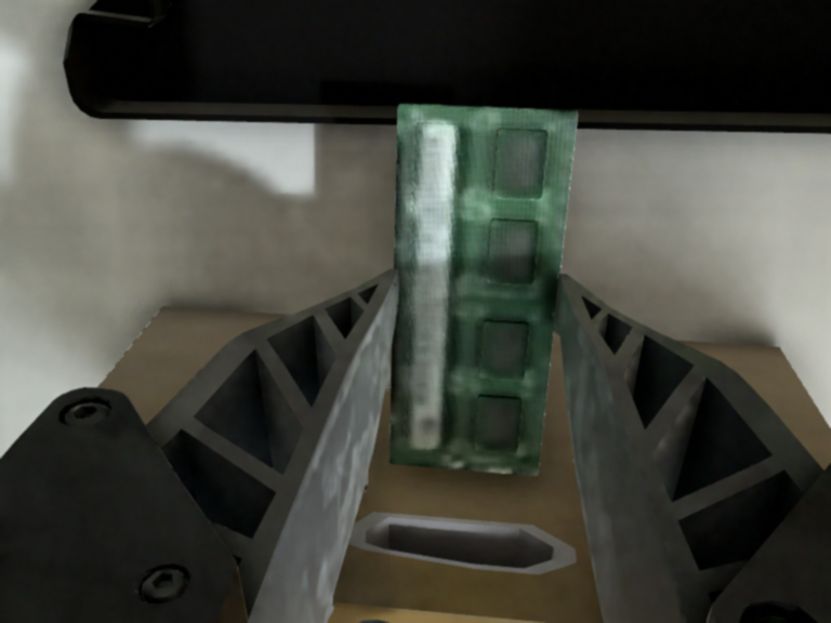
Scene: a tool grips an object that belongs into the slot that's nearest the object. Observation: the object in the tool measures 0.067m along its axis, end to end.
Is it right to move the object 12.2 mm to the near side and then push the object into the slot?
No. Swing the object's rear end 9 deg to the near side, pivoting on its leading end. Then make that move, and slide it straight in.
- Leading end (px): (463, 469)
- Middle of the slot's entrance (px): (458, 542)
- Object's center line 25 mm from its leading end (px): (471, 349)
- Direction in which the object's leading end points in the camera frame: [-0.03, 0.93, 0.36]
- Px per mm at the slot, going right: 5.6
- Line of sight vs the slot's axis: 43 deg
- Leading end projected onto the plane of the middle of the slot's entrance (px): (461, 493)
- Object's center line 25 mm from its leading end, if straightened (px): (470, 360)
